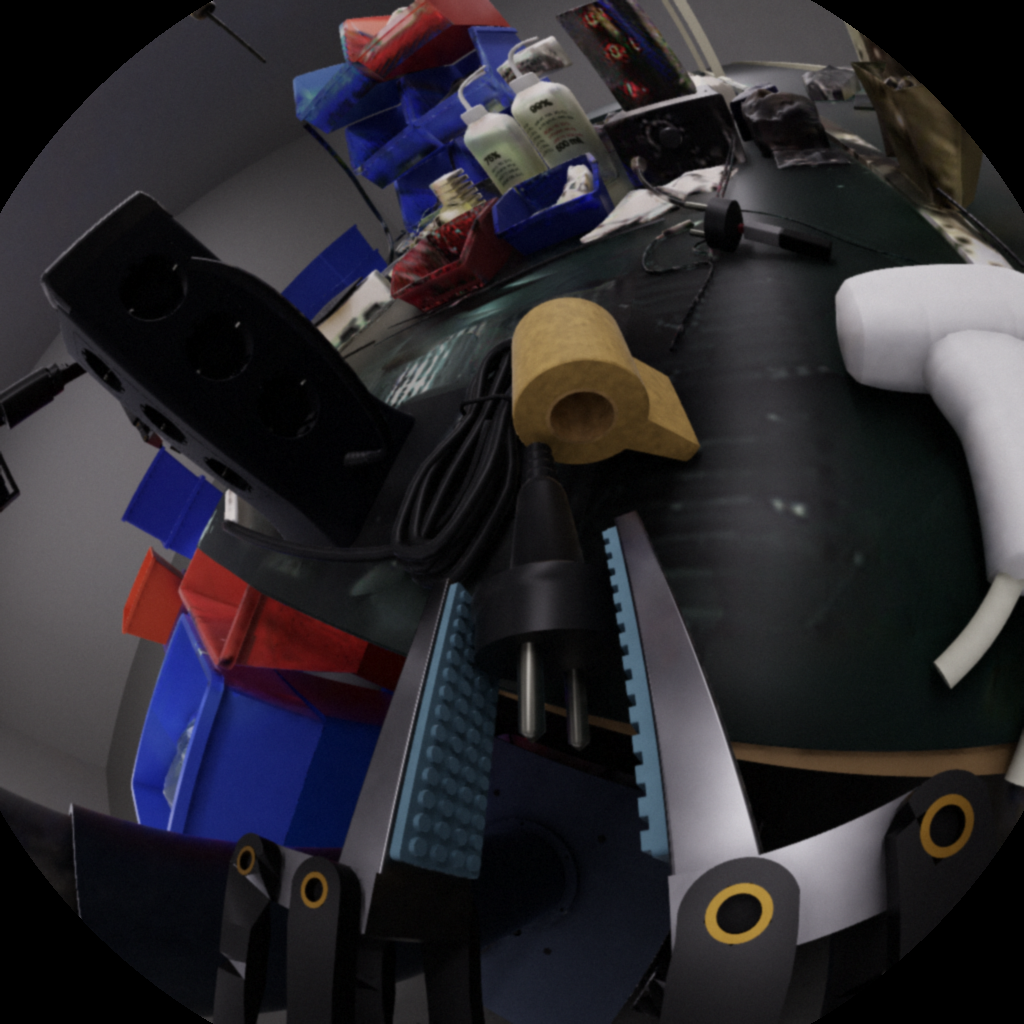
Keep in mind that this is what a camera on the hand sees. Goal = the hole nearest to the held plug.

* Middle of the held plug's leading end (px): [537, 446]
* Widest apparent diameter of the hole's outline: 65 px
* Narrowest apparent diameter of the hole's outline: 49 px
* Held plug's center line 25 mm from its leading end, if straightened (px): [541, 514]
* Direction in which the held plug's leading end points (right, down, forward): [-0.01, -0.76, 0.65]
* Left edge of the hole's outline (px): [549, 421]
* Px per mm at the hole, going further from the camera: 2.6
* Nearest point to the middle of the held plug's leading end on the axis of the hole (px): [583, 423]
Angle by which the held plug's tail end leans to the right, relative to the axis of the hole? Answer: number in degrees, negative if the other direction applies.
1
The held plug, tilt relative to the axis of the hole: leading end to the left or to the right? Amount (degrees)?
1 degree left
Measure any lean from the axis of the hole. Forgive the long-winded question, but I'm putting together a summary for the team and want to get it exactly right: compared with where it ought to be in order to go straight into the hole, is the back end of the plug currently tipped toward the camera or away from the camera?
Toward
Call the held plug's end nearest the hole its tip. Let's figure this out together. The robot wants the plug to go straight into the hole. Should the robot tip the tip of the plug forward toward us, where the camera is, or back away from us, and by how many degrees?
Forward toward us, 4 degrees.
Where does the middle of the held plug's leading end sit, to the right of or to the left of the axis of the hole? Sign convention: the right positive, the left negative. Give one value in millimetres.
-14
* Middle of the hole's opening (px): [582, 417]
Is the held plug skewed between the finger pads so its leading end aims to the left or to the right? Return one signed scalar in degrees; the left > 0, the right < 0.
-3
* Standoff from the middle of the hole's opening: 3 mm
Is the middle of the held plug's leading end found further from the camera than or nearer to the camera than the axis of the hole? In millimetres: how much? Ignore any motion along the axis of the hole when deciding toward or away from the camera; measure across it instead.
7 mm further
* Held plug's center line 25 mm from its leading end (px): [542, 510]
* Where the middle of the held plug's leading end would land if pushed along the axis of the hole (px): [536, 440]
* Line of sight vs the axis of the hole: 41 degrees
